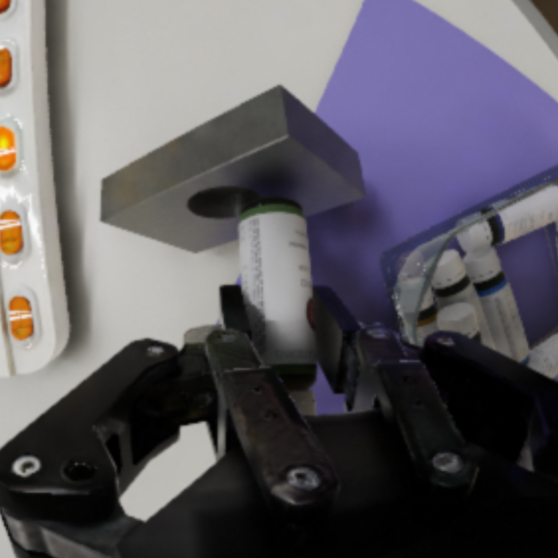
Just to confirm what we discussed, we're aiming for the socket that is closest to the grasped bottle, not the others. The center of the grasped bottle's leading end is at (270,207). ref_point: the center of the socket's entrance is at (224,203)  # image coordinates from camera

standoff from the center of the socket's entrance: 0.0052 m
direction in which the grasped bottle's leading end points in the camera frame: [-0.02, -0.95, 0.31]
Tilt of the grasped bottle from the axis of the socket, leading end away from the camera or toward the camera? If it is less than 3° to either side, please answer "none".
none
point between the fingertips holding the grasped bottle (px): (274,311)
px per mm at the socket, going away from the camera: 1.1
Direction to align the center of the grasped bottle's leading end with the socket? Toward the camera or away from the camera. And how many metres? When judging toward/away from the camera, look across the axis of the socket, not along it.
away, 0.0043 m
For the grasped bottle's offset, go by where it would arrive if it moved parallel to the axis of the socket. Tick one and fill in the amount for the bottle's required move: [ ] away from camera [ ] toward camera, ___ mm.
Away from camera, 4.3 mm
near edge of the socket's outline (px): (221,186)
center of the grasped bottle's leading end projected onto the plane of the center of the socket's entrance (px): (269,195)
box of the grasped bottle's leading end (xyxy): [239, 194, 302, 220]
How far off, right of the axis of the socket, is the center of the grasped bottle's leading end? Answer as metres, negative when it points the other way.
0.0167
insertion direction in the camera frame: [-0.04, -0.95, 0.32]
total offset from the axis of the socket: 0.0173 m
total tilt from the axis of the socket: 1.3°
